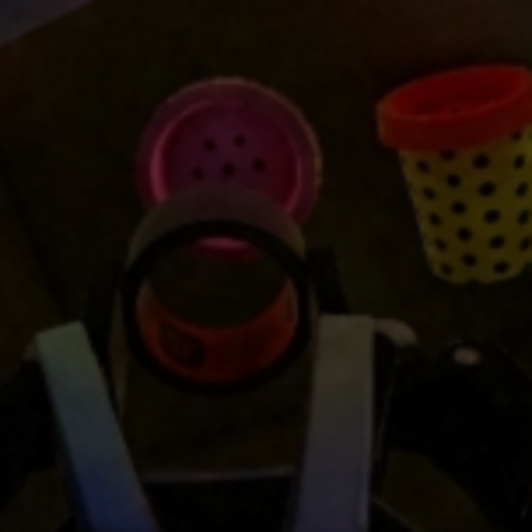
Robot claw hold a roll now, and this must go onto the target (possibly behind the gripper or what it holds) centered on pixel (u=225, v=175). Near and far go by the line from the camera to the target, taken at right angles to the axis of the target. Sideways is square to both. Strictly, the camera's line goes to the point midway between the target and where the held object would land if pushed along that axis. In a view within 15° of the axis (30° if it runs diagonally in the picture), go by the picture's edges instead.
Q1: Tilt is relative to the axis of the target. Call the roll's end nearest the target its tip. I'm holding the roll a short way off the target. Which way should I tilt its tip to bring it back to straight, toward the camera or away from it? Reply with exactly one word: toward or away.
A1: away
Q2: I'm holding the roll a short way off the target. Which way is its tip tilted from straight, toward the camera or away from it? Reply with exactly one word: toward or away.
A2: toward
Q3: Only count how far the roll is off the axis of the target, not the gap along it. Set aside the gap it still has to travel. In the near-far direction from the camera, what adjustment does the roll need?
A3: Move it nearer the camera.
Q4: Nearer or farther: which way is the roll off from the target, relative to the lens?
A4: Farther
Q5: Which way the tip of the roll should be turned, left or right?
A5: It should be turned to the right.
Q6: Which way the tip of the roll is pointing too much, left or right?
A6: It points too much to the left.
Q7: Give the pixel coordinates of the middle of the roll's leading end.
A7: [217, 266]
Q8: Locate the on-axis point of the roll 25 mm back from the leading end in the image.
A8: [217, 311]
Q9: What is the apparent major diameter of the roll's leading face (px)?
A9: 178 px
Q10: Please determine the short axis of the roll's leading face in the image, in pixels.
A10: 161 px
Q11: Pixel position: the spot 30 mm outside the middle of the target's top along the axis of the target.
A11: [211, 201]
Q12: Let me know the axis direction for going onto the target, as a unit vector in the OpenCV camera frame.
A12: [0.13, -0.18, 0.98]
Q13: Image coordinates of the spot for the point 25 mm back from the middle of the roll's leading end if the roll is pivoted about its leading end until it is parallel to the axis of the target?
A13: [204, 299]
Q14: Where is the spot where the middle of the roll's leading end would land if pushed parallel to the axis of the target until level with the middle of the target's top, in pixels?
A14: [224, 248]
